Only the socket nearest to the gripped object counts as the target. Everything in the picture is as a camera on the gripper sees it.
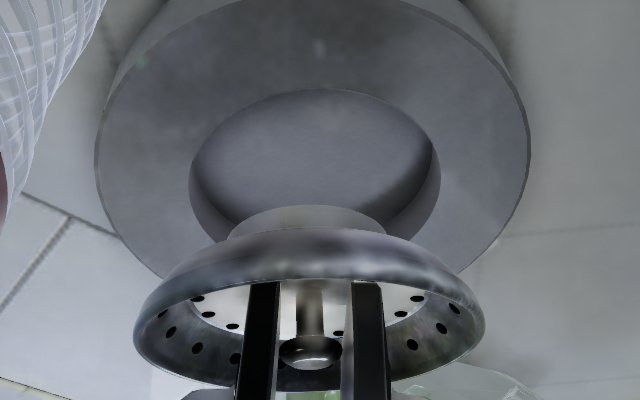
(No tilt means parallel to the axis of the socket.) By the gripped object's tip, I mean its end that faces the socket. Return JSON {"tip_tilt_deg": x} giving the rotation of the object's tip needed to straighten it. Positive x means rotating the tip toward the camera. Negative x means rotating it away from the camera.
{"tip_tilt_deg": -16}
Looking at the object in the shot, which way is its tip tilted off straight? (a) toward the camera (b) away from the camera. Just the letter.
a
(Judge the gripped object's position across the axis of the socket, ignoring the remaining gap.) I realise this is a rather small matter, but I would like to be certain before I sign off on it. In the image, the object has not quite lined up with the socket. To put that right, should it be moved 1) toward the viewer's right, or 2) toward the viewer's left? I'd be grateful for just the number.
1
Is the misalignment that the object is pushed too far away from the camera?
No
